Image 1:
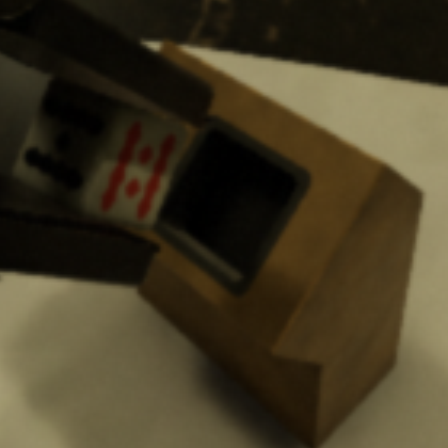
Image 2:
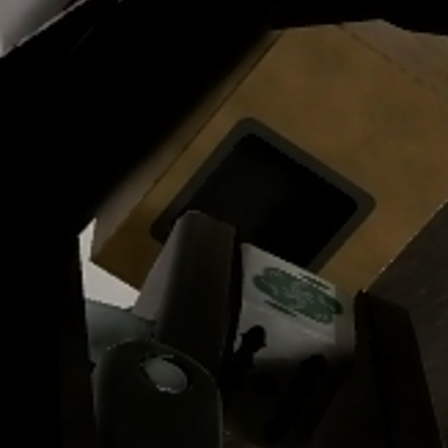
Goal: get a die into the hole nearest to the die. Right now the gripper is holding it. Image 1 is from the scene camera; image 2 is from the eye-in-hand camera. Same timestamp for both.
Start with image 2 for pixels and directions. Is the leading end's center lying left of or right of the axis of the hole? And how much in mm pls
0 mm
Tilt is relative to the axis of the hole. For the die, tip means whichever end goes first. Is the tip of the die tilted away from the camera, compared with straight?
Yes
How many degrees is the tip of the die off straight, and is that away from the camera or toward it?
7°, away from the camera
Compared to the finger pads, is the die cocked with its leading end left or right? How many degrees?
0°
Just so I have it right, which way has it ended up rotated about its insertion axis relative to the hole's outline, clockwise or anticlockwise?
Anticlockwise
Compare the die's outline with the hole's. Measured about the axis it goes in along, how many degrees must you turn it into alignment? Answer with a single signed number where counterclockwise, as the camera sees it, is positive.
-9 degrees
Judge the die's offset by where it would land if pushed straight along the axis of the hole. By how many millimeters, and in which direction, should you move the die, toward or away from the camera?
2 mm away from the camera
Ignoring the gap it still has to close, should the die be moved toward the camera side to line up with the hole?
No
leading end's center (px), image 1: (135, 163)
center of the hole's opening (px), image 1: (224, 200)
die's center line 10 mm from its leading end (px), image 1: (91, 148)
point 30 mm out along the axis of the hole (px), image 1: (129, 156)
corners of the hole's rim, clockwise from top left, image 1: (212, 125), (300, 180), (237, 284), (155, 219)
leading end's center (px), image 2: (267, 316)
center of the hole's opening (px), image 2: (262, 217)
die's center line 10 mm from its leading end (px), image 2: (267, 357)
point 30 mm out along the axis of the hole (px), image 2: (267, 347)
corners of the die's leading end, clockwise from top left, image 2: (240, 235), (356, 292), (294, 394), (179, 340)
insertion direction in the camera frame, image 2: [-0.03, -0.38, 0.93]
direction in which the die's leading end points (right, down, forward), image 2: [-0.01, -0.27, 0.96]
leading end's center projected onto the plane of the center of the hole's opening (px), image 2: (263, 207)
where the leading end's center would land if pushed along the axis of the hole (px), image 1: (216, 200)
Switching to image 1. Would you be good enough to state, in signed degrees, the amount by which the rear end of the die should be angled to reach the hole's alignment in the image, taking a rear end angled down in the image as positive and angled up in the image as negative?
-4°
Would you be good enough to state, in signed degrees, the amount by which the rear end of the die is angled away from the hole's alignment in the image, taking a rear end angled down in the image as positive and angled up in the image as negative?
+4°
